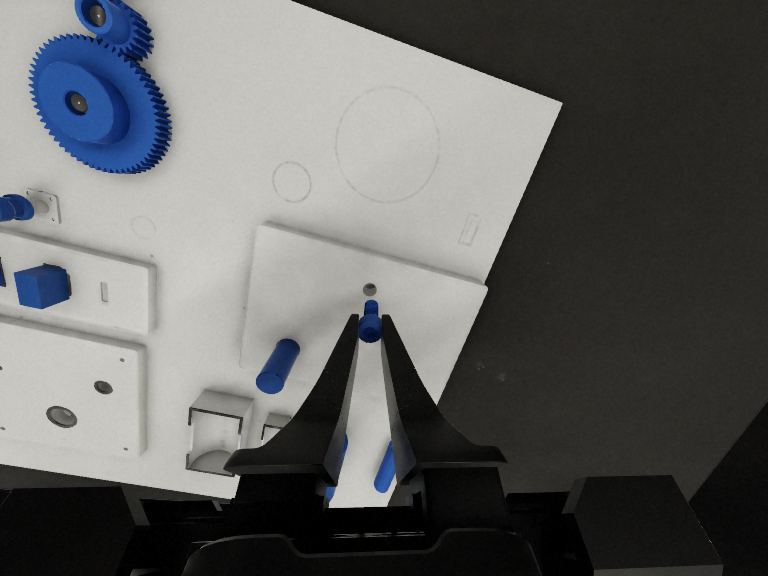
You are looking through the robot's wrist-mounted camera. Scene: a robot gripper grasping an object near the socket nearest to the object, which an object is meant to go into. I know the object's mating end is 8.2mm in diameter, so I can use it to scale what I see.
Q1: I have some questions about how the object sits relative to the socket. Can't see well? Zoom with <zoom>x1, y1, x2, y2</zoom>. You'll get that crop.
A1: <zoom>340, 250, 440, 350</zoom>
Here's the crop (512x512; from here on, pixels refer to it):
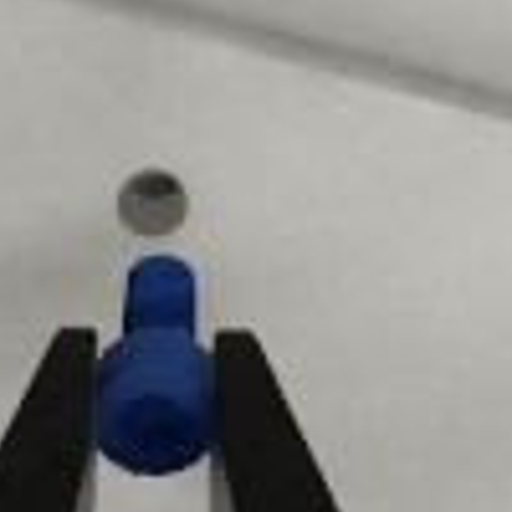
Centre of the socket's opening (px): (152, 204)
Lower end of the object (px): (161, 282)
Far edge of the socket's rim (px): (150, 237)
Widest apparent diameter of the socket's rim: 71 px
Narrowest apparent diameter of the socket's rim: 65 px
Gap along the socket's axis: 18.1 mm
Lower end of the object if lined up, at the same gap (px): (149, 260)
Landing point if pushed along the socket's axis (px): (163, 224)
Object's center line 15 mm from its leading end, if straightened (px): (159, 339)

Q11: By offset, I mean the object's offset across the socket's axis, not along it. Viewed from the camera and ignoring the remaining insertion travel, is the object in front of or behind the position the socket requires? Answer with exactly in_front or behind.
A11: behind

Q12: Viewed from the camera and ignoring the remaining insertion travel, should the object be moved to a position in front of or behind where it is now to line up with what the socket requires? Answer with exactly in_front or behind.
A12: in_front

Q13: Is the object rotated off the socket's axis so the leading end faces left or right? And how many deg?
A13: 0°

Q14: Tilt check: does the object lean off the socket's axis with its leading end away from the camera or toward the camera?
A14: Toward

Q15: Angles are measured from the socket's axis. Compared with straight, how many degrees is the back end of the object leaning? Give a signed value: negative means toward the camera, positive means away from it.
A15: +5°
